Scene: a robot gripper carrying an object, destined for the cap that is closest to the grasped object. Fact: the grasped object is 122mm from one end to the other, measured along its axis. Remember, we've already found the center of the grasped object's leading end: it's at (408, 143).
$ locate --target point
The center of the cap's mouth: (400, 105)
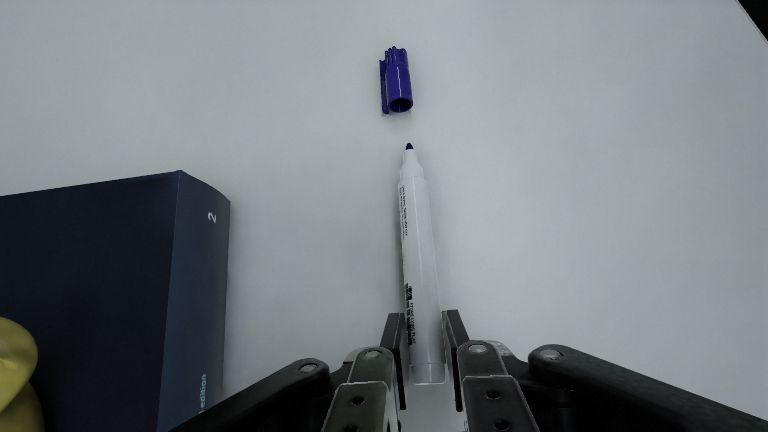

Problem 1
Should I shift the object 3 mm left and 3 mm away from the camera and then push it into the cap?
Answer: No. Swing the object's back end 12 degrees away from the camera, pivoting on its leading end. Then make that move, and push it straight in.
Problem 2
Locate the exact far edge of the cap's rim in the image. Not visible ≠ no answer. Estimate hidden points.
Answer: (401, 111)
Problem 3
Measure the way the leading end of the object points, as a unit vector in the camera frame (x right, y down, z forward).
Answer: [-0.03, -0.87, 0.49]
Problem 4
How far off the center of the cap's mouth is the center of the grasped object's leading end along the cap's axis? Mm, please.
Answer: 28 mm
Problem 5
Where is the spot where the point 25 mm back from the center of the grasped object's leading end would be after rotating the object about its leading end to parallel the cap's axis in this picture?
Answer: (413, 183)
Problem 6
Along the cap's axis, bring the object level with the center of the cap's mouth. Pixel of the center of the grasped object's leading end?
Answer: (404, 101)
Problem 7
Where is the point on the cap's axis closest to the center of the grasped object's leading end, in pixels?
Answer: (404, 146)
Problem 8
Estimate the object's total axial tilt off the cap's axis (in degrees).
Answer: 12
